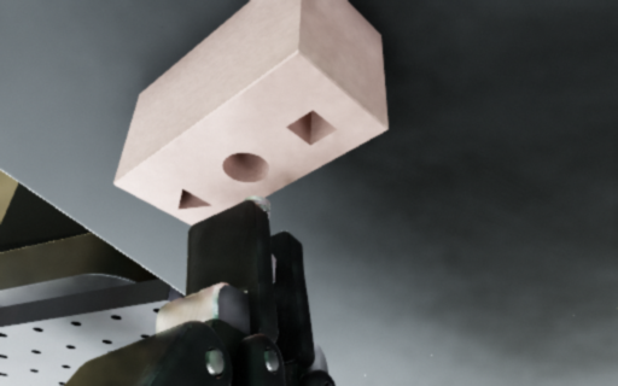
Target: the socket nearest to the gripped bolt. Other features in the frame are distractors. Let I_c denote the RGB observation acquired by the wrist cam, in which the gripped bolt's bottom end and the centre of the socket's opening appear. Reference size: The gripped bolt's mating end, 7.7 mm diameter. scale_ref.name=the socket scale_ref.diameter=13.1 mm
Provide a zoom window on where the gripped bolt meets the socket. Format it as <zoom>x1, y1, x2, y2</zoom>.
<zoom>190, 120, 330, 260</zoom>
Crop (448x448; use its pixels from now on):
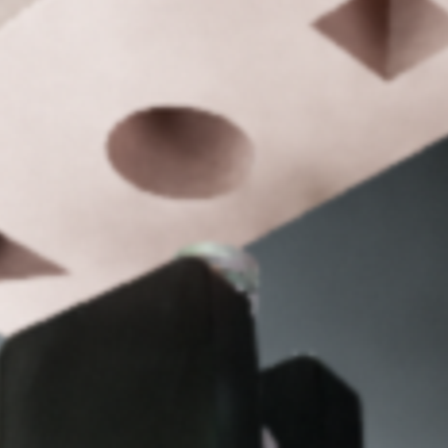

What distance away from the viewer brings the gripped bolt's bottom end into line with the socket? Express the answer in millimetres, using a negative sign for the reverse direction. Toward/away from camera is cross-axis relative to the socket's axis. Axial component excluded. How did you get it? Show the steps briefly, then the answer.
Leading end at [215, 266], socket at [181, 154]
Gap along the axis ≈ 7.1 mm
Pushed straight in, it lands at [221, 202]
Its miss has a component of 43.1 px away from the viewer
Scale that way ≈ 6.9 px/mm
Offset = 43.1 / 6.9 = 6.2 mm
=> -6.2

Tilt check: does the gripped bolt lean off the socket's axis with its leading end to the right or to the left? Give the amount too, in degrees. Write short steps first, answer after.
Leading end at [215, 266]
10 mm back along its center line: [206, 366]
If it were straight, that would be at [205, 362]
The difference has a component of 1.4 px to the right
At about 11.93 px/mm, that's 1.4 / 11.93 = 0.1 mm
Its rear end leans asin(0.1 / 10) = 1° that way, so its leading end points to the left
=> Left, 1 degree

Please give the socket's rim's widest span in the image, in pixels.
153 px

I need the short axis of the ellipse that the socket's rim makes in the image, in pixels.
94 px

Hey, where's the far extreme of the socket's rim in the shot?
[177, 199]
